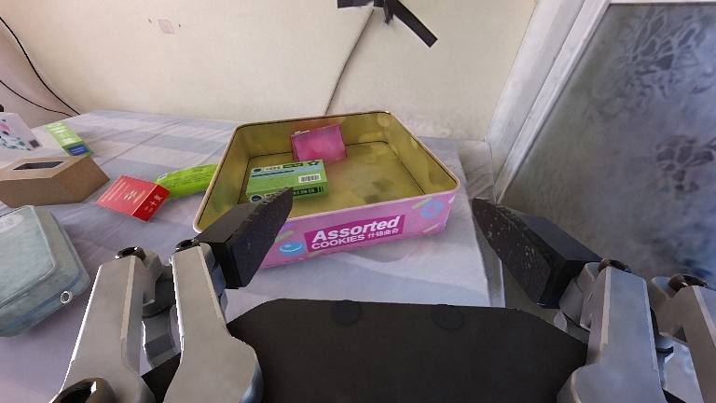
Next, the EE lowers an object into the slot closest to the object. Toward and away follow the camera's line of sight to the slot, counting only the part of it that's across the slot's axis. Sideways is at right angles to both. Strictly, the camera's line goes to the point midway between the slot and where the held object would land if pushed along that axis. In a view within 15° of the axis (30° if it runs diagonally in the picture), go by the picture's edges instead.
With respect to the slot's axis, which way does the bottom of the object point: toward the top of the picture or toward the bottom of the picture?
Down

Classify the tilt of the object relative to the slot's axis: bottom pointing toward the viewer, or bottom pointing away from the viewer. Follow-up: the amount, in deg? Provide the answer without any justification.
Away, 7°

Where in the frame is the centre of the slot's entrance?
(38, 165)

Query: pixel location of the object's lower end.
(17, 147)

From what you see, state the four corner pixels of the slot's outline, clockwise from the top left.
(11, 170), (25, 163), (65, 161), (53, 167)

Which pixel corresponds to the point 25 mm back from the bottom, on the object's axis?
(2, 130)

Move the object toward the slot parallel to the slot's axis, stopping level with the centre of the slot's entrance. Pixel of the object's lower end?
(37, 165)

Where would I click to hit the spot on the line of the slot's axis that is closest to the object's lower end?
(19, 147)
